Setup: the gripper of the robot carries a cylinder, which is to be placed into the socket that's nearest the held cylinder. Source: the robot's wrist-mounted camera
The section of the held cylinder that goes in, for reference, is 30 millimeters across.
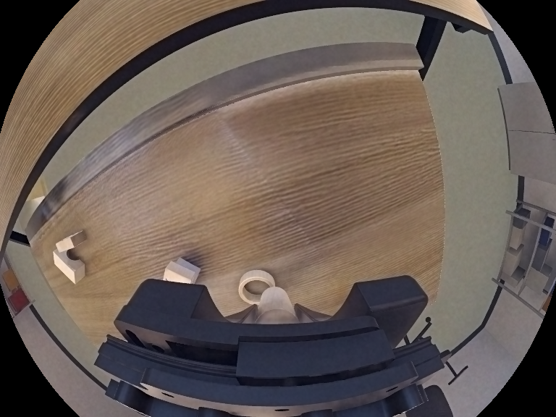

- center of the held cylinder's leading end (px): (274, 300)
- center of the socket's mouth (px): (256, 291)
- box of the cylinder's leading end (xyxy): [260, 286, 288, 312]
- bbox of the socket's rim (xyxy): [242, 280, 271, 302]
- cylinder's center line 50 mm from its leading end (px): (275, 312)
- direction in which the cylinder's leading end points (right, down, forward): [-0.03, 0.24, 0.97]
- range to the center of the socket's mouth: 23.1 cm
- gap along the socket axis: 13.8 mm
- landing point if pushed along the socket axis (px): (273, 292)

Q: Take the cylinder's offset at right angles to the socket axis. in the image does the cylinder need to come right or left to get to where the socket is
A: left

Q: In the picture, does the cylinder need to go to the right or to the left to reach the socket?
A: It needs to go to the left.

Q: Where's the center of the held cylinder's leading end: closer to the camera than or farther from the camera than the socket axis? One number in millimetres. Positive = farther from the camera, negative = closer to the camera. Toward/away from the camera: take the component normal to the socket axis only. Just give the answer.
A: 0.8

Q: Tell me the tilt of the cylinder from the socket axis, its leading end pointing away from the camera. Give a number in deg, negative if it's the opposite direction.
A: 28

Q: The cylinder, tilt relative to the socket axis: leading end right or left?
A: right

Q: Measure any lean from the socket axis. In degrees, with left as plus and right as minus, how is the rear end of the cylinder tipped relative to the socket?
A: +2°
